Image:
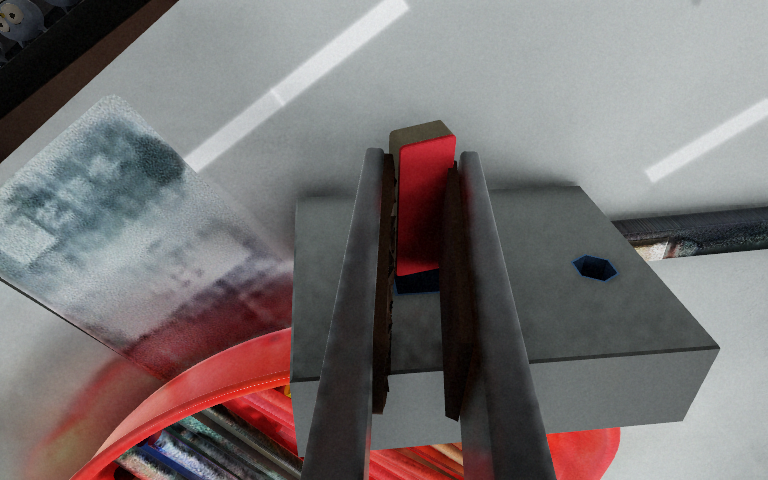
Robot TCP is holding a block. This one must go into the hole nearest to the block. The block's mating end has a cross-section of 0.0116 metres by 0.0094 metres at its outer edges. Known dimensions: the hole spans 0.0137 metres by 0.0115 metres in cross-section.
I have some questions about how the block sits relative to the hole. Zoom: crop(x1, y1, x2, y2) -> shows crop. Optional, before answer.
crop(250, 70, 540, 360)
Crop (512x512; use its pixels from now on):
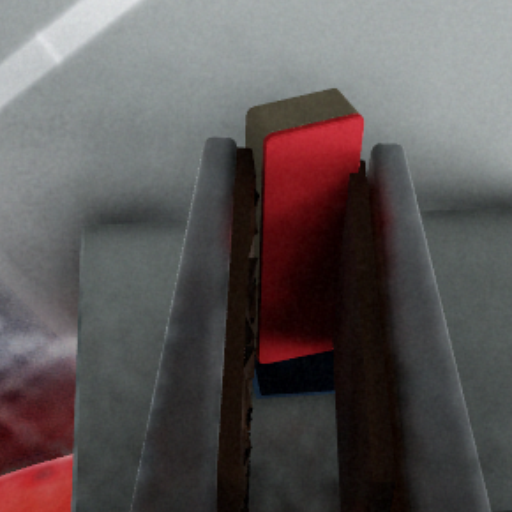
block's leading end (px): (288, 340)
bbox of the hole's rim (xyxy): [250, 341, 355, 395]
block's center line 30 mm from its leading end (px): (299, 138)
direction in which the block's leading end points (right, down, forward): [-0.01, 0.83, 0.56]
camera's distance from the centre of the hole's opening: 13.9 cm
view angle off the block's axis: 54 deg

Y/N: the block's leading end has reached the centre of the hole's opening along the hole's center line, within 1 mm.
no
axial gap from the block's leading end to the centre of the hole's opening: 8.7 mm
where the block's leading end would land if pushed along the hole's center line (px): (285, 388)
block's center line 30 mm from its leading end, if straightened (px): (300, 139)

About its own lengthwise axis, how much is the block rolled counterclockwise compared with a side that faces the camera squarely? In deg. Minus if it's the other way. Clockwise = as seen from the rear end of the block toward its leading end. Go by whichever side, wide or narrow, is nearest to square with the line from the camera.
18

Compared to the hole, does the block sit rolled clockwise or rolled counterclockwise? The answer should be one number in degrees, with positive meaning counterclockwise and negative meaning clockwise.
7

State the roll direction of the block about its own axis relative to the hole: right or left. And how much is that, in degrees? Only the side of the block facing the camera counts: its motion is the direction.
right, 7 deg

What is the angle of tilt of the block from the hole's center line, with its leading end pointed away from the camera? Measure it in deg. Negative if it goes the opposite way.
-1

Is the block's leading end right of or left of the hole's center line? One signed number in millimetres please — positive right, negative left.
-2.1

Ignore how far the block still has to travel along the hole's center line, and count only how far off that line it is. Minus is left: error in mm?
-2.1 mm

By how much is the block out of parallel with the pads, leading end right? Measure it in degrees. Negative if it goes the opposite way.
1

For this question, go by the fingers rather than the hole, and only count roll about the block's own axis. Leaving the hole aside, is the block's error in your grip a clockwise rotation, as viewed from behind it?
No

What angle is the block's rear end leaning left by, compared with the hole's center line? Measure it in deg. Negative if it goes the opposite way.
0

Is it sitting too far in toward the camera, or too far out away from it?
Too far in toward the camera

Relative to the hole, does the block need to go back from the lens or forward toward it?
Back from the lens, 5.2 mm.
